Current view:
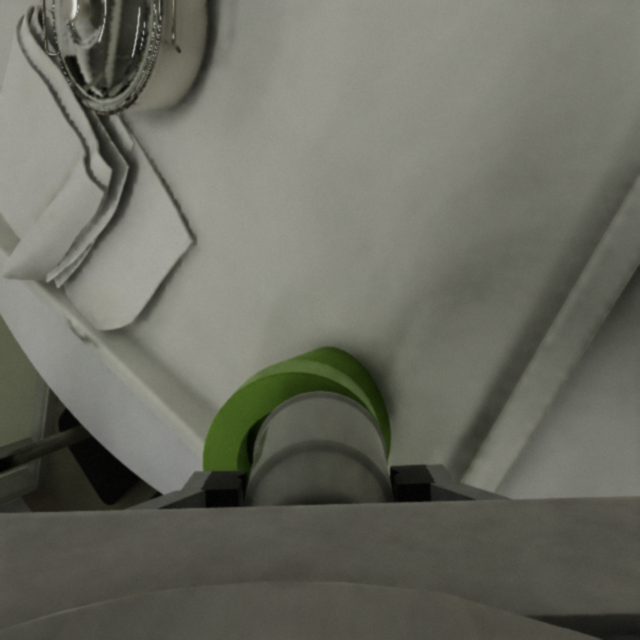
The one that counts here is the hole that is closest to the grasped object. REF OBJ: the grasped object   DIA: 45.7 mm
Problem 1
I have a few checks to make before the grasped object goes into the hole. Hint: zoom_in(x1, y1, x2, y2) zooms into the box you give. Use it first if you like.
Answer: zoom_in(190, 300, 490, 600)
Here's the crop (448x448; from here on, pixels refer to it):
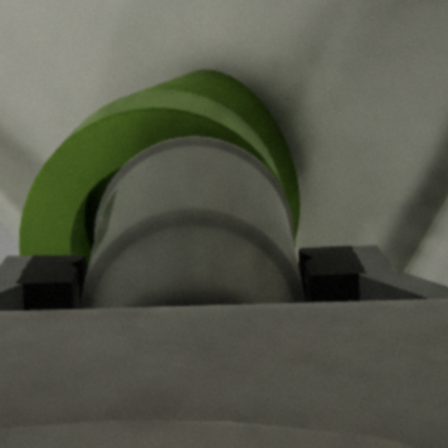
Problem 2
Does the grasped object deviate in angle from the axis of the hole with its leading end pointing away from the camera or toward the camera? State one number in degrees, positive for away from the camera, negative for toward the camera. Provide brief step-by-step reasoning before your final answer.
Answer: Leading end at (194, 233)
30 mm back along its center line: (193, 280)
If it were straight, that would be at (191, 281)
The difference has a component of 1.6 px toward the camera
At about 5.04 px/mm, that's 1.6 / 5.04 = 0.3 mm
Its back end leans asin(0.3 / 30) = 1° that way, so its leading end points away from the camera
Final answer: 1
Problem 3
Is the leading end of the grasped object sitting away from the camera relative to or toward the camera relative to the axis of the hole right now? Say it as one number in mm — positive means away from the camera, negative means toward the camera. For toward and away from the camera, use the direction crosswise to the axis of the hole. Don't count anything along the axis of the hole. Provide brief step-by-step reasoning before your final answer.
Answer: Leading end at (194, 233), hole at (156, 245)
Gap along the axis ≈ 29.5 mm
Pushed straight in, it lands at (196, 199)
Its miss has a component of 51.3 px toward the camera
Scale that way ≈ 3.66 px/mm
Offset = 51.3 / 3.66 = 14.0 mm
Final answer: -14.0
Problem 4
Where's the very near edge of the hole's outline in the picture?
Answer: (168, 161)
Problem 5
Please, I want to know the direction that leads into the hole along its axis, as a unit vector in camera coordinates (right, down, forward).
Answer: [0.02, -0.06, 1.00]
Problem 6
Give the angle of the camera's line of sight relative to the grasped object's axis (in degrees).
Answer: 17°
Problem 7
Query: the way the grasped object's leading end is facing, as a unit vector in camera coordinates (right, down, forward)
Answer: [0.01, -0.05, 1.00]
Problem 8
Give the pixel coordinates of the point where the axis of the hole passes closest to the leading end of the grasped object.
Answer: (148, 286)
